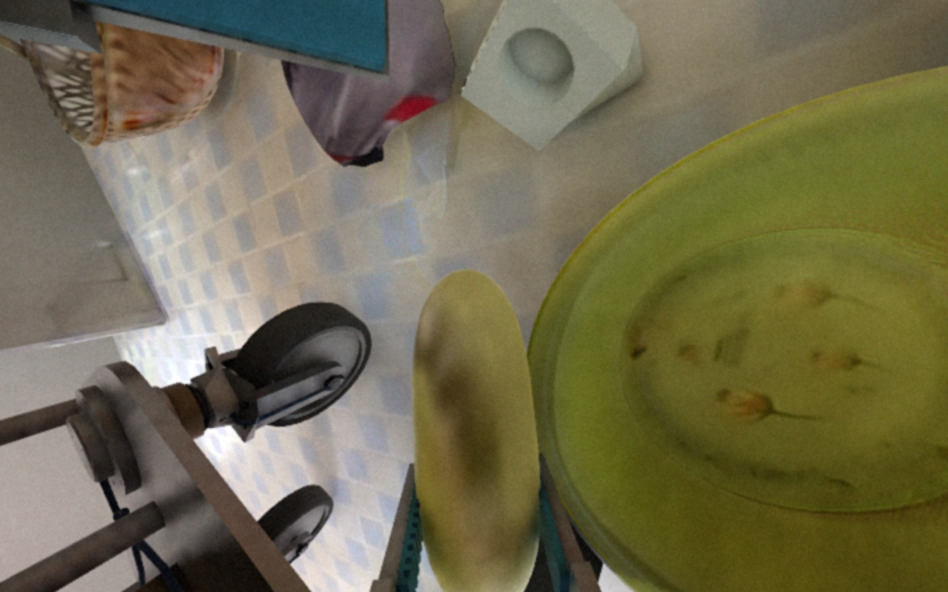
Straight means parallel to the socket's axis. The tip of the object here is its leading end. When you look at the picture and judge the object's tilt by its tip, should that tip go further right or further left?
The tip should go further right.
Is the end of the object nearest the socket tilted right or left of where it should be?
left
